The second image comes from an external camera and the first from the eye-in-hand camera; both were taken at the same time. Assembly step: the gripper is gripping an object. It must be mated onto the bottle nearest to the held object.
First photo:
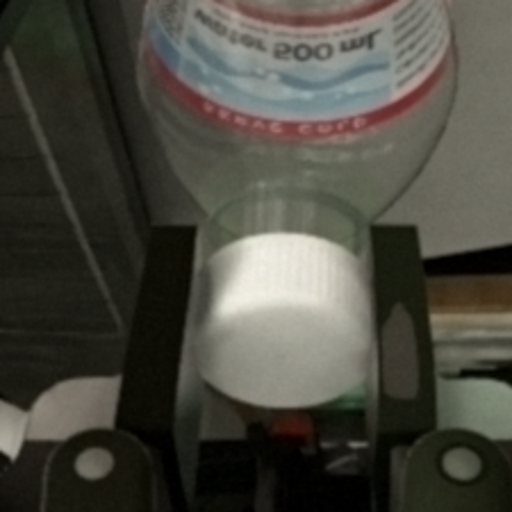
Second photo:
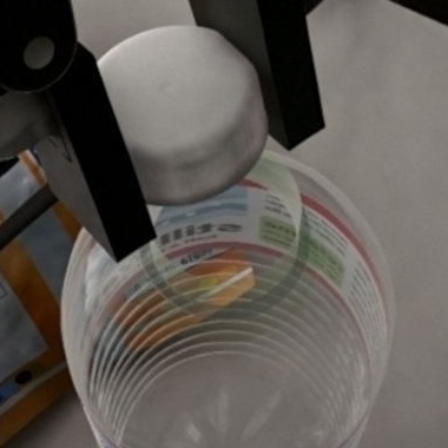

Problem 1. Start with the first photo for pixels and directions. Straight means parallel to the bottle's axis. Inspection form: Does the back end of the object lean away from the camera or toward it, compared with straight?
The back end leans 15.0° toward the camera.

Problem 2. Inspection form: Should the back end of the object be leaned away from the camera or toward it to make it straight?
The back end should be leaned 15.0° away from the camera.

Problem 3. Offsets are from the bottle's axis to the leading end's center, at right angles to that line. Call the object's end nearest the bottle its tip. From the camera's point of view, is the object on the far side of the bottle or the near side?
The near side
